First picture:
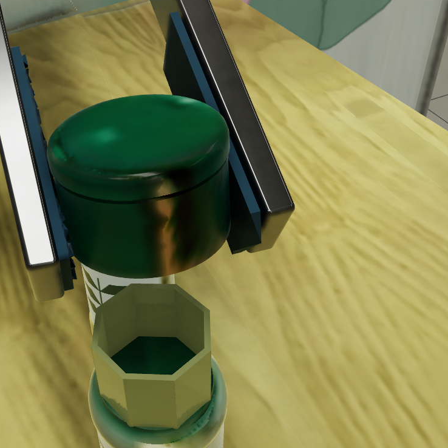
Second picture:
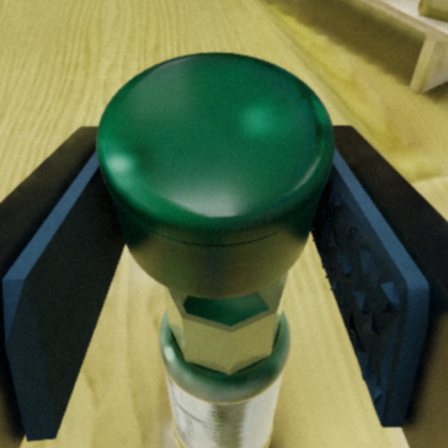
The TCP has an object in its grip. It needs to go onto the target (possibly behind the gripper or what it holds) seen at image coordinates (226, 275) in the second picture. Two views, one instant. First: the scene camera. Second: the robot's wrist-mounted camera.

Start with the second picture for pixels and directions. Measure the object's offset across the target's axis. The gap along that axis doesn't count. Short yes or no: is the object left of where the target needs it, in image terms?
Yes
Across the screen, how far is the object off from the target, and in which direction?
2.2 mm to the left
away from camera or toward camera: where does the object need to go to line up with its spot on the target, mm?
away from camera, 5.4 mm
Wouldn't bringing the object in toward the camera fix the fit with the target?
No
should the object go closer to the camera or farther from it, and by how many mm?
farther from the camera, 5.4 mm
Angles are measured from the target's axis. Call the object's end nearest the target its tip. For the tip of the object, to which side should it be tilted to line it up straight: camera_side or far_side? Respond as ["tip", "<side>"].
["tip", "camera_side"]
